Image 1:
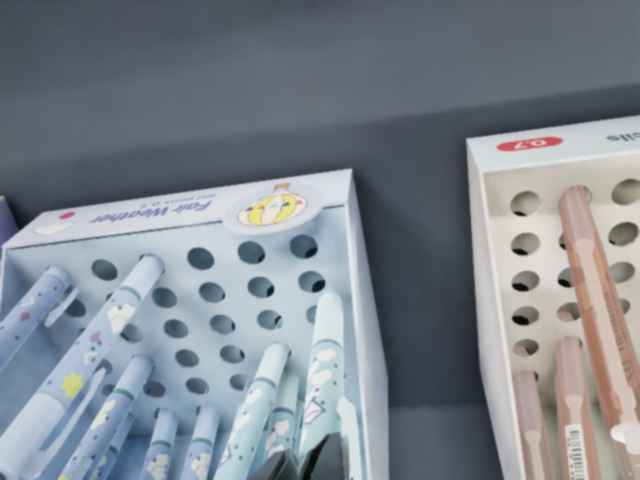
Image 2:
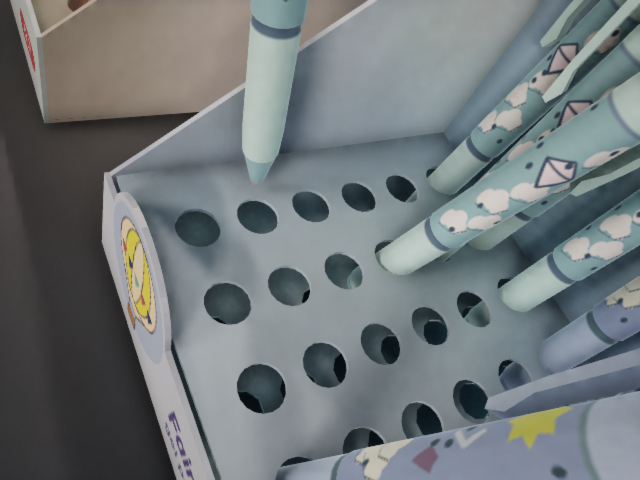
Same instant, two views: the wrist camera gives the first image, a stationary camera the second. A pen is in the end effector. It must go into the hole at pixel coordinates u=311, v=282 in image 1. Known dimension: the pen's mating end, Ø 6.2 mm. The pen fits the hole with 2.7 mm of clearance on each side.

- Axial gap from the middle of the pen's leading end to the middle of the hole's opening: 3.5 mm
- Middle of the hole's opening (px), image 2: [258, 215]
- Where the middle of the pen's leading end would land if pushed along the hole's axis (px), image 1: [331, 284]
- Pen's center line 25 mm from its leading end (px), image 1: [329, 317]

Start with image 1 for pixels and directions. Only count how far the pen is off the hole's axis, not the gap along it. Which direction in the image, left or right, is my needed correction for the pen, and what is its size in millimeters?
Left, 8.3 mm

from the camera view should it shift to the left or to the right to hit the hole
to the left
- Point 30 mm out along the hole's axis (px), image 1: [303, 326]
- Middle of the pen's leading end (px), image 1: [330, 288]
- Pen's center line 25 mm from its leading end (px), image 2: [264, 116]

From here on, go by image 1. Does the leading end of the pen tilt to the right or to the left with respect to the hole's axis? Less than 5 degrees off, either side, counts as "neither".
neither

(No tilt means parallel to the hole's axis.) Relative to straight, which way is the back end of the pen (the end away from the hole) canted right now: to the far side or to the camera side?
Camera side
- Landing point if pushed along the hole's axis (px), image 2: [253, 191]
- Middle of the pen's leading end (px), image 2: [256, 184]
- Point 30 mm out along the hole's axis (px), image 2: [289, 141]
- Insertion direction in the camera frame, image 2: [-0.33, 0.54, 0.78]
